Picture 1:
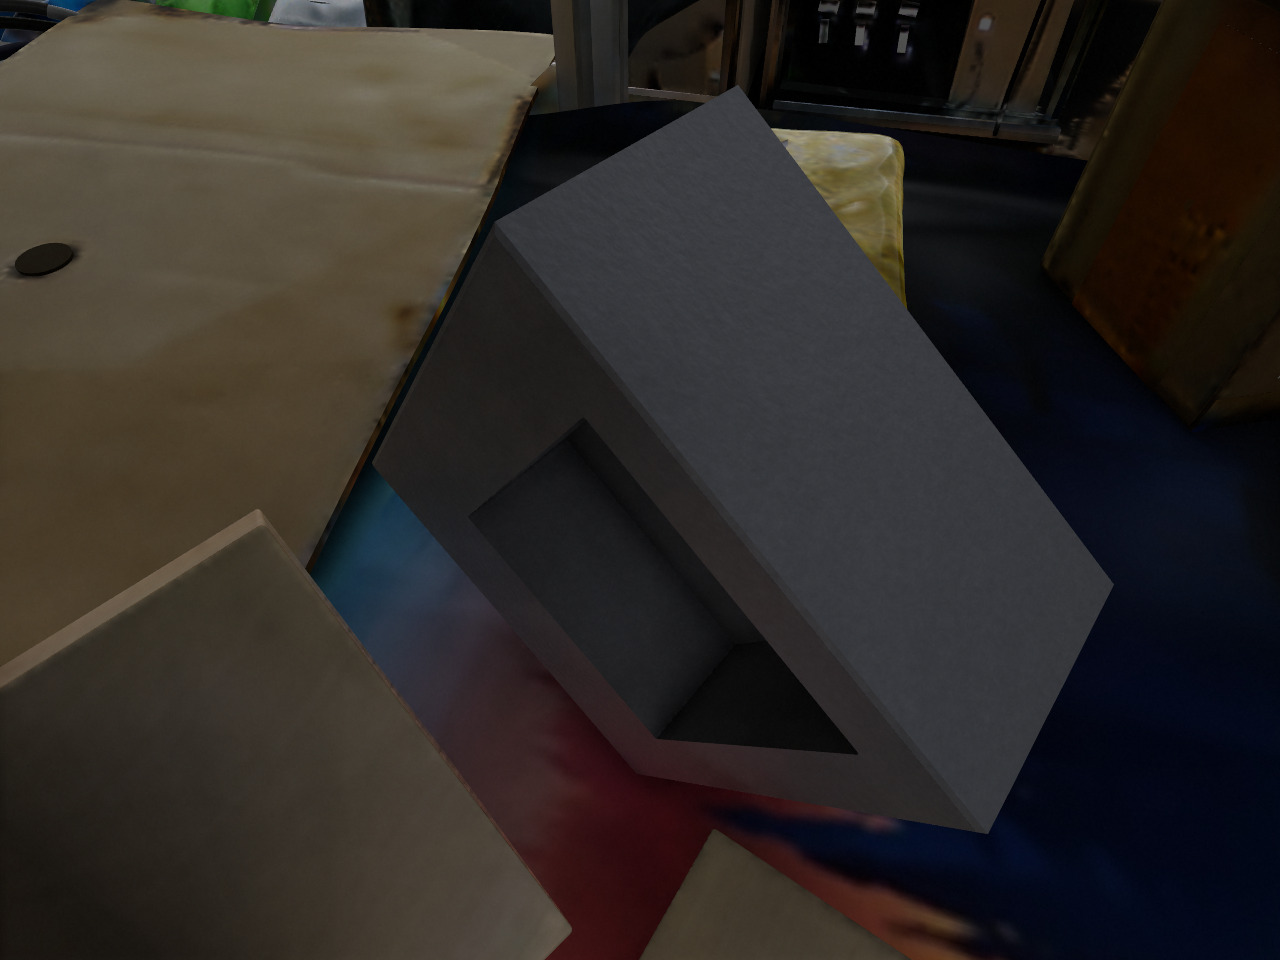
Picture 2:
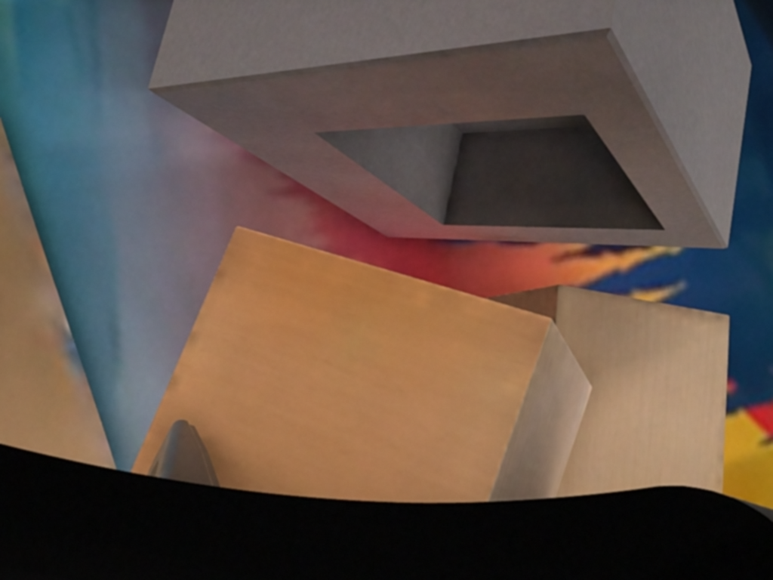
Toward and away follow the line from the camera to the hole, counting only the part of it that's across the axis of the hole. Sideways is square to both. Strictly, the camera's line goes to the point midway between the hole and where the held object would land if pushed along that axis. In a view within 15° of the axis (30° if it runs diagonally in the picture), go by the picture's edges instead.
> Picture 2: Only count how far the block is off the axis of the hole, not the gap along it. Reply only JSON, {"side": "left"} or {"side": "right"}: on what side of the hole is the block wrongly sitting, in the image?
{"side": "left"}

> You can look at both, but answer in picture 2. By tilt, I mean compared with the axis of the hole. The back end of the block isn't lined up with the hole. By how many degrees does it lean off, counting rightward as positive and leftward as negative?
-9°

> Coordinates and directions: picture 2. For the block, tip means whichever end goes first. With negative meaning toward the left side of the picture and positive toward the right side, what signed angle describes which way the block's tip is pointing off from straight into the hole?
+9°

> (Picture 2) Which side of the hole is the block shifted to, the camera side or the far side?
The camera side, 16 mm.

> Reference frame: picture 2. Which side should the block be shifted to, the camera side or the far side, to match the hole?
The far side, 16 mm.

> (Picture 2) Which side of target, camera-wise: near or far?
Near.
